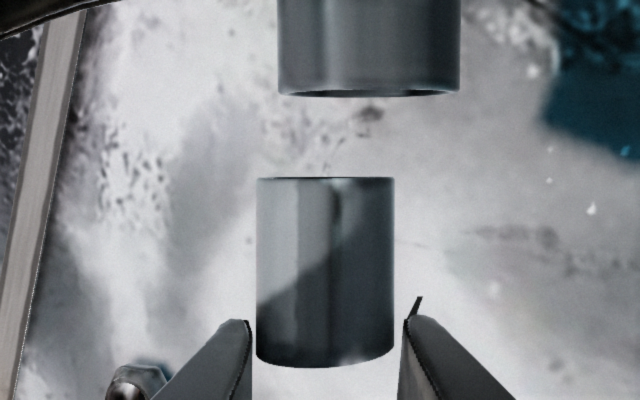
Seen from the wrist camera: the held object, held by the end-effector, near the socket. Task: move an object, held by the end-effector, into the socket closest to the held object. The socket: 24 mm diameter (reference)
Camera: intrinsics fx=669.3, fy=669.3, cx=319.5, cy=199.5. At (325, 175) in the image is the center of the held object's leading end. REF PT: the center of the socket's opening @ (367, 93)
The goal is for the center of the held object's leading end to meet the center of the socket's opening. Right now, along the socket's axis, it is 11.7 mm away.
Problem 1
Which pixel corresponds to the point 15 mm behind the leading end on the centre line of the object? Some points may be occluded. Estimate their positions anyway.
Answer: (324, 283)
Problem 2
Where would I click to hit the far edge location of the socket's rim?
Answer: (365, 96)
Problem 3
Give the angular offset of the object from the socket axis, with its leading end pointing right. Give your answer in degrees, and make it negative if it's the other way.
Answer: 0
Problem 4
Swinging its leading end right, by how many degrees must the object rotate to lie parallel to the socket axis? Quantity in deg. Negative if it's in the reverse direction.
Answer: 0
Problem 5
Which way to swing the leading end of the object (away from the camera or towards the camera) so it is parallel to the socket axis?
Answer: towards
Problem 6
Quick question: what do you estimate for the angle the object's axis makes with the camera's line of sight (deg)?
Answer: 88
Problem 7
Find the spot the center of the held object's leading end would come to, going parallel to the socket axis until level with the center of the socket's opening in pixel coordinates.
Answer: (324, 89)
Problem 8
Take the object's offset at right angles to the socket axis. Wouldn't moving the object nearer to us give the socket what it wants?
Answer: No
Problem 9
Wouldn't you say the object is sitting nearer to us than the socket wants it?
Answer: Yes
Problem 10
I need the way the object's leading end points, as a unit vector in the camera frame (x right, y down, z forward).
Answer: [0.00, -1.00, -0.01]
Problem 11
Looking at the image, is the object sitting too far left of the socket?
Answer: Yes
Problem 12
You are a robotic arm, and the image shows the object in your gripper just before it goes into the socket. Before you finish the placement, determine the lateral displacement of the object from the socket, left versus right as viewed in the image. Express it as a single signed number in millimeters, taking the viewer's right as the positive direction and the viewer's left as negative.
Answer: -6.2 mm
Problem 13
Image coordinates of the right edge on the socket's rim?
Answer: (447, 92)
